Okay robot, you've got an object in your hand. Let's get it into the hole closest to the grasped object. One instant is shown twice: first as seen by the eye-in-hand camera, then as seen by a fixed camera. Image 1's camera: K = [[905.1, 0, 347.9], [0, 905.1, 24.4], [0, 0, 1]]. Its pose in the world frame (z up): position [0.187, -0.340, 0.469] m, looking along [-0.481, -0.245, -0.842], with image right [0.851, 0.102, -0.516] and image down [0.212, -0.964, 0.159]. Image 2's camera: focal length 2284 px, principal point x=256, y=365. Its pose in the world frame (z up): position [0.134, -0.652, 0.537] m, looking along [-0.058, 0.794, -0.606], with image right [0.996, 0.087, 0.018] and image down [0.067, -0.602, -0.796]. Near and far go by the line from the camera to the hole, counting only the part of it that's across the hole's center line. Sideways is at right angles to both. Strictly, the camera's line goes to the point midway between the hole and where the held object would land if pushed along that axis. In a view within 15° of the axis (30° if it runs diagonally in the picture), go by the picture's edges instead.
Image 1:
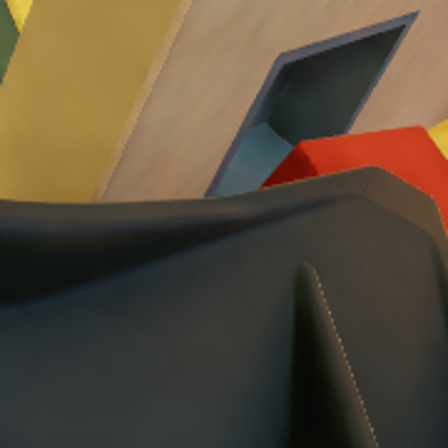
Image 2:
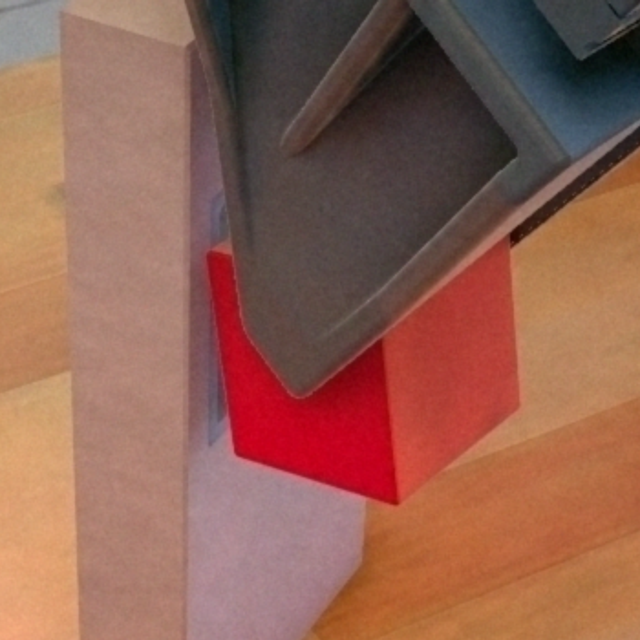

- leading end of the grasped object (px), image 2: x=285, y=311
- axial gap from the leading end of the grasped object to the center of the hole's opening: 5.8 mm
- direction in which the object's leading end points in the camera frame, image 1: [-0.54, -0.73, 0.42]
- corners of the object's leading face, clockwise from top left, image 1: x=298, y=139, x=422, y=122, x=323, y=224, x=193, y=258
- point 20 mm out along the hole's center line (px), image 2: x=407, y=302
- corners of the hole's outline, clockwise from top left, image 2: x=220, y=207, x=338, y=96, x=327, y=306, x=216, y=425
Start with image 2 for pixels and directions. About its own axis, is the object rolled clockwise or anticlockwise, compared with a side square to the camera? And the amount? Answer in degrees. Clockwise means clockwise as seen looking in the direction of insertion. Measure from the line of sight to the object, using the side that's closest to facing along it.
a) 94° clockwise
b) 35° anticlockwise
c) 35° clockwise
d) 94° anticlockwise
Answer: b
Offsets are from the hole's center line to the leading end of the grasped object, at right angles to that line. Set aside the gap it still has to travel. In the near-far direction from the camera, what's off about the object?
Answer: It's too near the camera.
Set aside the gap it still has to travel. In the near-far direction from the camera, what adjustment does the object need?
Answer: Move it farther from the camera.
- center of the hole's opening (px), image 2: x=277, y=260
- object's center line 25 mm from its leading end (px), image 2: x=435, y=352
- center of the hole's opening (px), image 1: x=304, y=126
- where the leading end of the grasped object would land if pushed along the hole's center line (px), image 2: x=247, y=298
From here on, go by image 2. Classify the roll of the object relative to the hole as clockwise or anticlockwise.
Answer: clockwise
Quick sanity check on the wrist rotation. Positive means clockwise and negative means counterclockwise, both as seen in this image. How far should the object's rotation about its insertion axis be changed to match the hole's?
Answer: -2°
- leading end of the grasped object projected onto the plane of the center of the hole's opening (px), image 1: x=286, y=163
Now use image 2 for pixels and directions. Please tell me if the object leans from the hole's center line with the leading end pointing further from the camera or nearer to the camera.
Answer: further
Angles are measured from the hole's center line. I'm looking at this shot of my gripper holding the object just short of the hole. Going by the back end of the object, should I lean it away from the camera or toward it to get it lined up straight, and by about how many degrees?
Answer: Away from the camera, 15°
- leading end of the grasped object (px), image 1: x=312, y=187
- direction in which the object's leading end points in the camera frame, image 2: [-0.77, -0.23, 0.60]
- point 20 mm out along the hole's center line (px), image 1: x=401, y=210
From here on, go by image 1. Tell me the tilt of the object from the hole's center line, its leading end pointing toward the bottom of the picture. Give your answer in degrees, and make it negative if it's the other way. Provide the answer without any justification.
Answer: -14
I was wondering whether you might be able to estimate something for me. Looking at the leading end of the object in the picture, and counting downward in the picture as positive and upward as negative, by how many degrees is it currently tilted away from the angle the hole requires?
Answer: -14°
